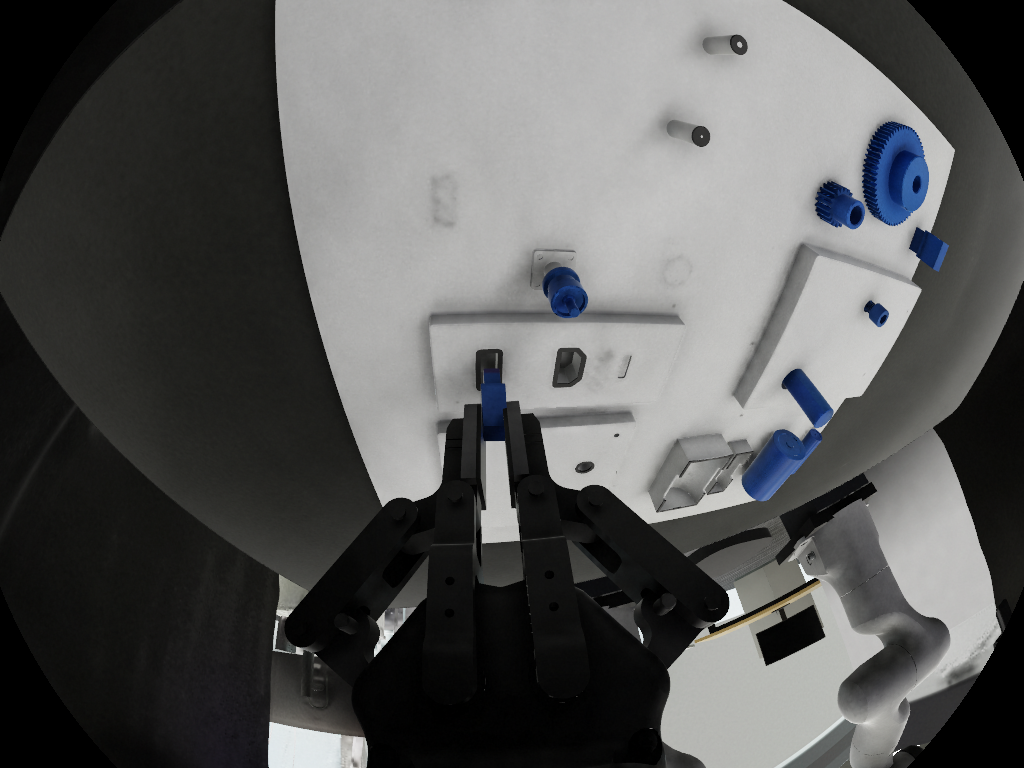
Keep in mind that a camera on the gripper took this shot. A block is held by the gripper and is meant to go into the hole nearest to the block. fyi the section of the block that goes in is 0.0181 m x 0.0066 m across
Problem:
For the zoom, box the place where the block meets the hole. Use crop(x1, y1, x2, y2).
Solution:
crop(460, 350, 580, 470)
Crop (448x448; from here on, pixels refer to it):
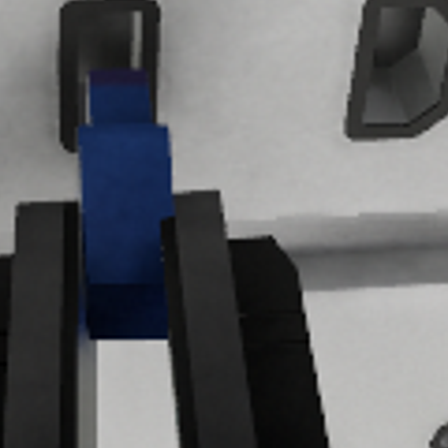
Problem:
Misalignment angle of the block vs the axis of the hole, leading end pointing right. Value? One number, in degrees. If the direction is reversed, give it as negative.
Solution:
1
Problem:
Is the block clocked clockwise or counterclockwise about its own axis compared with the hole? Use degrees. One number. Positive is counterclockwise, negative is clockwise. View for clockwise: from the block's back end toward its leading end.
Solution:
-1
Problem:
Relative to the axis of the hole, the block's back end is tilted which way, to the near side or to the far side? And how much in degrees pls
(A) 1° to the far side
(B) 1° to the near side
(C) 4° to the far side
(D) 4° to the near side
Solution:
C
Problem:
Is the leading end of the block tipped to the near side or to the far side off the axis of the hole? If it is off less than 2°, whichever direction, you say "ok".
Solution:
Near side
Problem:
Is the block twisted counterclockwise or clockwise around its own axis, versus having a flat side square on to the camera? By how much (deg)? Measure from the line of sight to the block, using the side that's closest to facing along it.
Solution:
5° clockwise
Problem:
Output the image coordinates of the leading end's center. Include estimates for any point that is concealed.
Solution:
[114, 124]
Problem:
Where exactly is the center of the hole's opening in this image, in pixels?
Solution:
[108, 78]
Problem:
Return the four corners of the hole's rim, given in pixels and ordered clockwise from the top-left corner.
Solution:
[76, 13], [142, 11], [138, 137], [77, 140]
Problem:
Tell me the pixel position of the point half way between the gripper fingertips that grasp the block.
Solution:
[126, 301]
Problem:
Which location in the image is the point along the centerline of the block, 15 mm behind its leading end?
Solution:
[122, 224]
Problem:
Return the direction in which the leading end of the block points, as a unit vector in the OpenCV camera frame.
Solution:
[-0.09, -0.72, 0.69]
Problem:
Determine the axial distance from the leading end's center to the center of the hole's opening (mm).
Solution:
8
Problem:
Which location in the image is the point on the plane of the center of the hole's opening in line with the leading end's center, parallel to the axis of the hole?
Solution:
[109, 77]
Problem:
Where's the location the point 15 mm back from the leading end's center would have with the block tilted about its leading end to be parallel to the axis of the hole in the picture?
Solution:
[124, 217]
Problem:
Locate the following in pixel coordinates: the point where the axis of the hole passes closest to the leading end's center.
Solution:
[113, 124]
